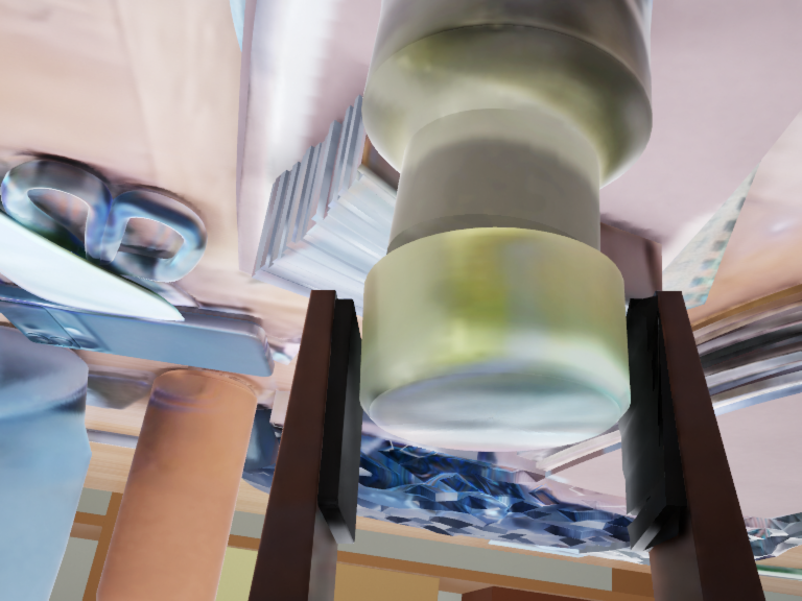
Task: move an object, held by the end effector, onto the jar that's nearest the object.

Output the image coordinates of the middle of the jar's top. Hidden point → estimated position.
x=491, y=269
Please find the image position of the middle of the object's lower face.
x=491, y=296
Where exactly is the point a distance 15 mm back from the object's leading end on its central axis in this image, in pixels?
x=493, y=374
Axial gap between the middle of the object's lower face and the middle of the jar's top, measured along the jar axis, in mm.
4.1 mm
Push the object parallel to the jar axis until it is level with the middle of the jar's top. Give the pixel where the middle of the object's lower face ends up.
x=493, y=276
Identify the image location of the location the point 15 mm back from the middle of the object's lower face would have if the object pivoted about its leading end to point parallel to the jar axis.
x=485, y=374
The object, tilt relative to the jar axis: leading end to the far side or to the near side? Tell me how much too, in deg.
1 deg to the far side
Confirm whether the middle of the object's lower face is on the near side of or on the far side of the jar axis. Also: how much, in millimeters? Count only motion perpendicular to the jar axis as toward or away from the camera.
2.6 mm to the far side
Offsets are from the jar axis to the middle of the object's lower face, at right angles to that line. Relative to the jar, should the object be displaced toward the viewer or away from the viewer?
Toward the viewer
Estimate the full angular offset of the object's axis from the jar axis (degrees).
5
